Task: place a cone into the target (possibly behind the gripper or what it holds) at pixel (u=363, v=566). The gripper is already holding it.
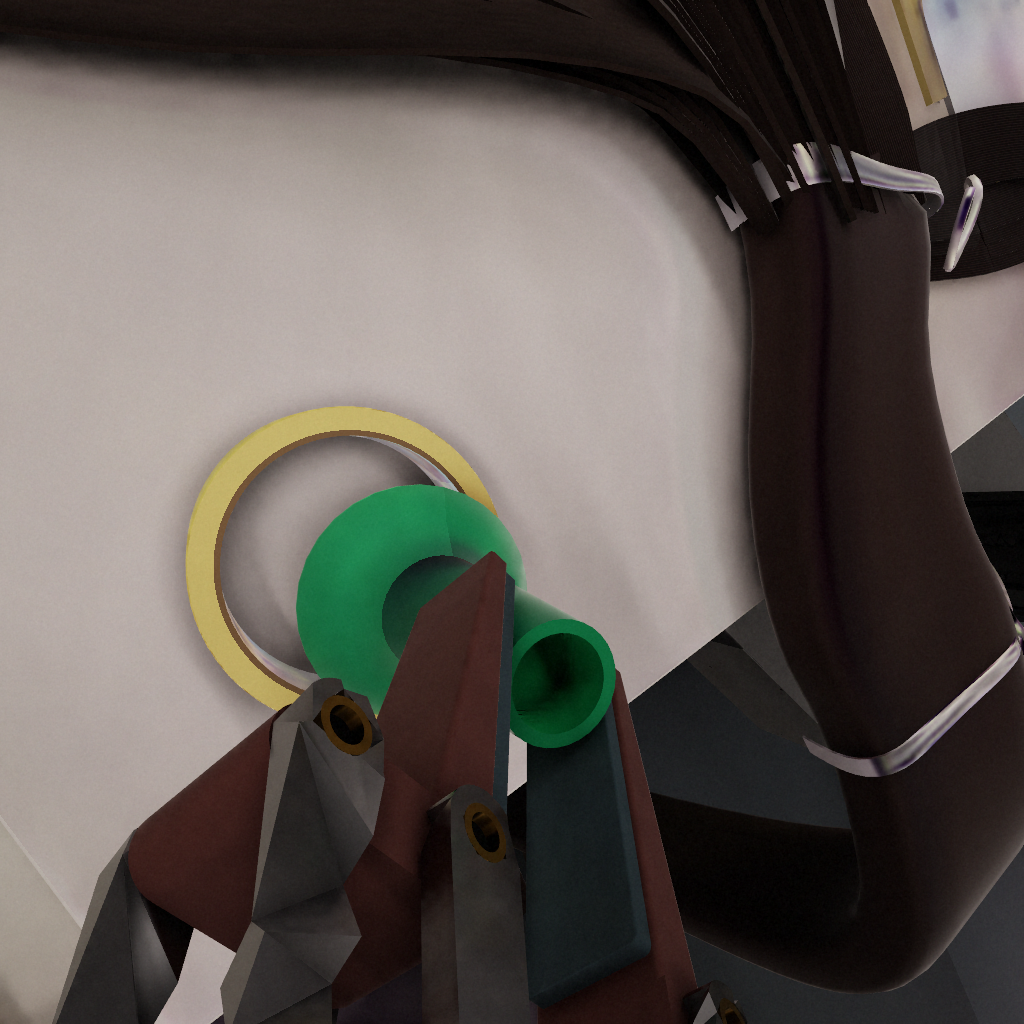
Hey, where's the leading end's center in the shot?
(417,600)
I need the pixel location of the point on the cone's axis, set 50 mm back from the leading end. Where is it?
(472,637)
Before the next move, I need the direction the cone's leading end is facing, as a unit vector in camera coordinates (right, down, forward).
[-0.39, -0.05, 0.92]
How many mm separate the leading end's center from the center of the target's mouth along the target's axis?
Hard to tell from nearly end-on: about 0 to 13 mm. A side view would help.
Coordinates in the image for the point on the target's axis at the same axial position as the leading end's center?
(365,568)
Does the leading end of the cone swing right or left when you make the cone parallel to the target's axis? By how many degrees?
left, 1°
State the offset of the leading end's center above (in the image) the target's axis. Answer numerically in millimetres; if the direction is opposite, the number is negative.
-10
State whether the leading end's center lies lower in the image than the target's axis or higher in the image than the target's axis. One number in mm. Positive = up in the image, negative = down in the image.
-10
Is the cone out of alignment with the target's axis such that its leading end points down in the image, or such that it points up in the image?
up
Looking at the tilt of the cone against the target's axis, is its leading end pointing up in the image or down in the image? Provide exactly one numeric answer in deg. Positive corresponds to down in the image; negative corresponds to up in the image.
-3
